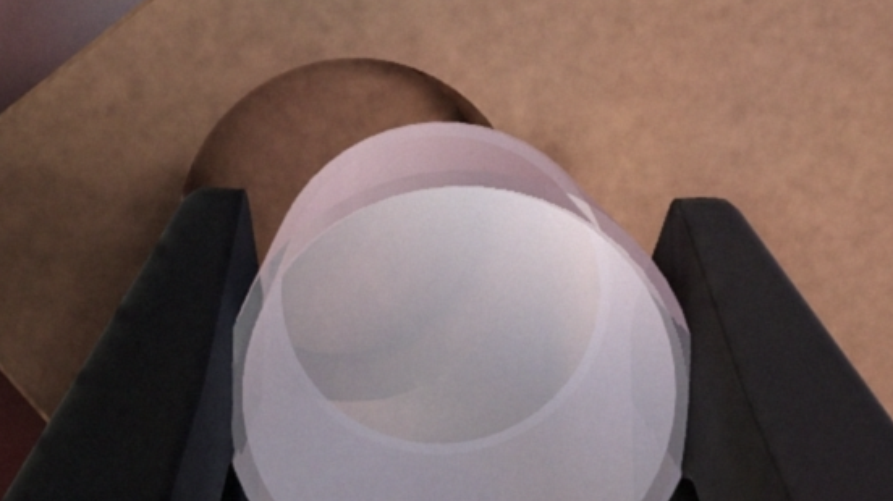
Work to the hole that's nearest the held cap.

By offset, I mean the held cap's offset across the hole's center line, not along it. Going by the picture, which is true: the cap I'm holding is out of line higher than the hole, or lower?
lower
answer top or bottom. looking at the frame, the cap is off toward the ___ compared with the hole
bottom
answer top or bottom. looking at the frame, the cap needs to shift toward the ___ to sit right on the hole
top
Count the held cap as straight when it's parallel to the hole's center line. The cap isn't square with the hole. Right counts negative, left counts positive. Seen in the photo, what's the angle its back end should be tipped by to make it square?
-6°
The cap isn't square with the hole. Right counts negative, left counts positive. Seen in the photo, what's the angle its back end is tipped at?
6°
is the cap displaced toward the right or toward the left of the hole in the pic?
toward the right
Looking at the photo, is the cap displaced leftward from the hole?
No
